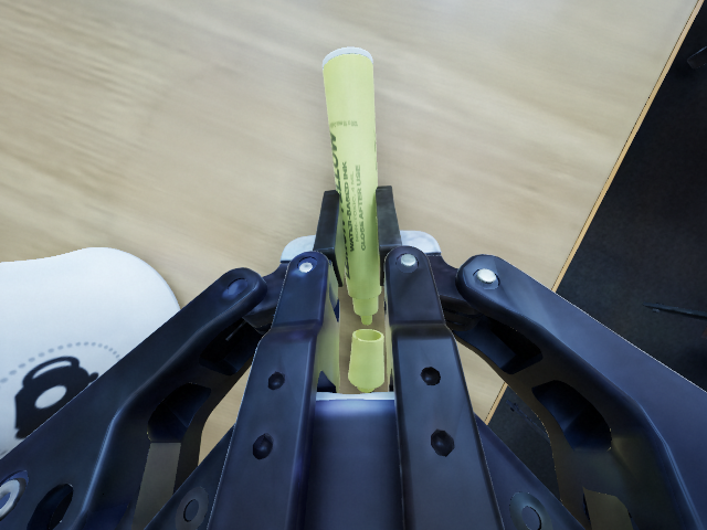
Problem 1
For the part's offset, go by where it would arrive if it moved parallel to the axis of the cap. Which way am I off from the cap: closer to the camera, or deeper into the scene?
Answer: Deeper into the scene.

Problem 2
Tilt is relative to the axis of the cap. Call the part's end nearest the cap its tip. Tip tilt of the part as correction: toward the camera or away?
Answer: As correction, the tip should be tilted 13° toward the camera.

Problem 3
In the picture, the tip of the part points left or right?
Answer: right

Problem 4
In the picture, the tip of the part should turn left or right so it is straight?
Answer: left
